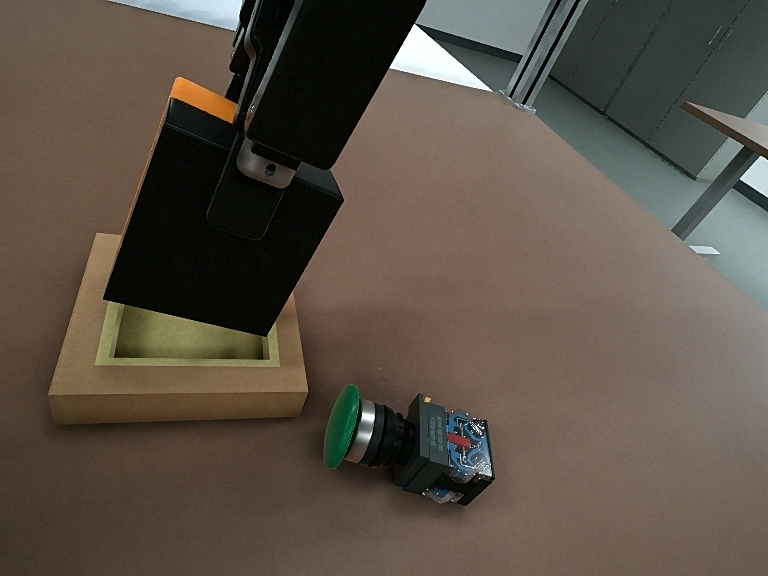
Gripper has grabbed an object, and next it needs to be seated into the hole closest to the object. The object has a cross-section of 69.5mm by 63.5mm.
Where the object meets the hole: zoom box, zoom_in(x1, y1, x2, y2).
zoom_in(30, 160, 350, 480)
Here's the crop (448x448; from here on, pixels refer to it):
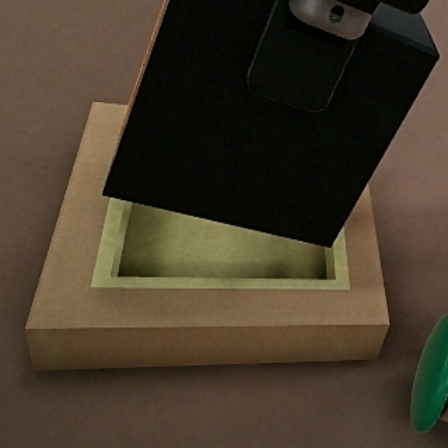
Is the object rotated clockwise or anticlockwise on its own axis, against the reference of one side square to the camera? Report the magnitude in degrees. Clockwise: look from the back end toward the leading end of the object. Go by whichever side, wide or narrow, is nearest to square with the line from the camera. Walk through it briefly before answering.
Across its leading end, its midline runs from (118, 135) to (323, 191)
Square to the camera, that would run from (124, 125) to (323, 202)
So it's rolled about 11° anticlockwise
=> 11° anticlockwise
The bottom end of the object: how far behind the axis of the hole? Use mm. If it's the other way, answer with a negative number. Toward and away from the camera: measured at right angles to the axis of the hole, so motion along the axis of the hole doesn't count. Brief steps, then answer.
Leading end at (229, 165), hole at (233, 208)
Gap along the axis ≈ 23.2 mm
Pushed straight in, it lands at (224, 212)
Its miss has a component of 3.9 px toward the viewer
Scale that way ≈ 1.95 px/mm
Offset = 3.9 / 1.95 = 2.0 mm
=> -2.0
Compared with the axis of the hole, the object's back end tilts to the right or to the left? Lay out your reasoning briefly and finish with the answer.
Leading end at (229, 165)
20 mm back along its center line: (249, 120)
If it were straight, that would be at (233, 121)
The difference has a component of 15.9 px to the right
At about 3.25 px/mm, that's 15.9 / 3.25 = 4.9 mm
Its back end leans asin(4.9 / 20) = 14° that way, so its leading end points to the left
=> right
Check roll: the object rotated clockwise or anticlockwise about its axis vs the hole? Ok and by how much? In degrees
1° clockwise
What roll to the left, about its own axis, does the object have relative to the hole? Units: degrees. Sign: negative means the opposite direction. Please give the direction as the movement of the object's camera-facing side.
1
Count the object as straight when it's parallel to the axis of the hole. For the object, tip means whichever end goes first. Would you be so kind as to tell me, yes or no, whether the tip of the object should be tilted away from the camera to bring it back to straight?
Yes
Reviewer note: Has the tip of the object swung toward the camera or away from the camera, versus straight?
The tip has swung 7° toward the camera.
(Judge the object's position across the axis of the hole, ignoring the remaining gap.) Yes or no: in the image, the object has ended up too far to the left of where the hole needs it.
Yes
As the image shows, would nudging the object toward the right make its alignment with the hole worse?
No
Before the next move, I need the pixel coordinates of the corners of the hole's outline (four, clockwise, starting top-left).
(137, 142), (325, 158), (336, 279), (109, 276)
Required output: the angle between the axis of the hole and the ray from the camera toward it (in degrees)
44
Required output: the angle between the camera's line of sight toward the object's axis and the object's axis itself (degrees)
56
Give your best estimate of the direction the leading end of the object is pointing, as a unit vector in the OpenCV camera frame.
[-0.51, 0.75, 0.42]
